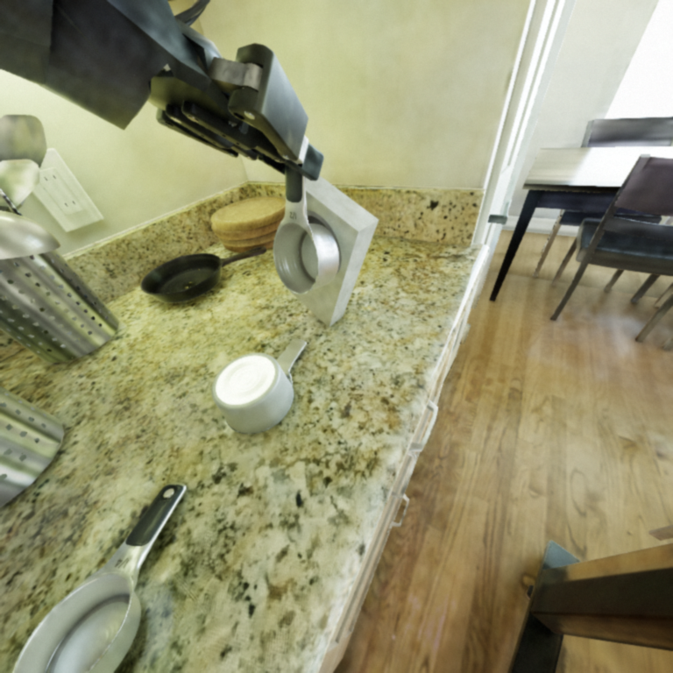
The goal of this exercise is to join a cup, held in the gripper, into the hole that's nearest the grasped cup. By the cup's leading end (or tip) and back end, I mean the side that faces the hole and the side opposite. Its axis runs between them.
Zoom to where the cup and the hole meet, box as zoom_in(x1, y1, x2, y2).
zoom_in(270, 200, 380, 310)
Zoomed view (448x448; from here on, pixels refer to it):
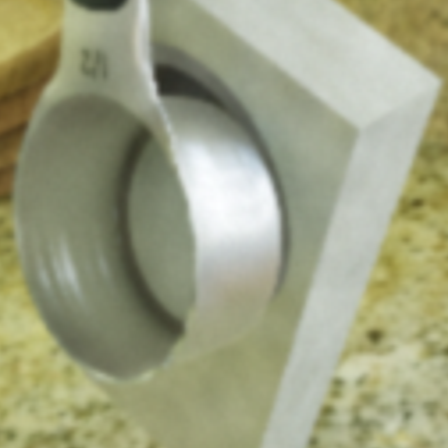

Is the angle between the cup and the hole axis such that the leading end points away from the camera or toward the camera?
Away

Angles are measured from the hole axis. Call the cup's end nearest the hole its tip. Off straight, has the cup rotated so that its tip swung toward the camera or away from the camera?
Away from the camera

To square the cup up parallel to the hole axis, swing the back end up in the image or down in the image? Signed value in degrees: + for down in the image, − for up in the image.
15

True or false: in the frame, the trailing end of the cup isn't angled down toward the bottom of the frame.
True

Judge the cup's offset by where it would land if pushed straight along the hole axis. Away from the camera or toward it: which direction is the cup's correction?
Away from the camera.

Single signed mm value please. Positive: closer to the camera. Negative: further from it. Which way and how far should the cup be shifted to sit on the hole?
-18.5

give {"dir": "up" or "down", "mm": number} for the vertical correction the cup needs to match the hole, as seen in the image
{"dir": "up", "mm": 10.4}

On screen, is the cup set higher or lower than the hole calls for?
lower
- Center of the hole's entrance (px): (186, 189)
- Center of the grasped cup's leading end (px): (196, 227)
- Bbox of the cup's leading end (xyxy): [118, 99, 283, 346]
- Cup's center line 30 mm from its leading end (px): (111, 240)
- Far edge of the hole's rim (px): (131, 222)
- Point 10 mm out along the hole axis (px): (162, 202)
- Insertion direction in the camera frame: [0.68, -0.56, 0.47]
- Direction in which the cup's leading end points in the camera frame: [0.68, -0.32, 0.67]
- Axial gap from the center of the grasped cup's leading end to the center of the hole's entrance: 1.66 cm
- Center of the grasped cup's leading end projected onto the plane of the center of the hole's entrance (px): (237, 203)
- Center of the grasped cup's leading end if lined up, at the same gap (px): (145, 212)
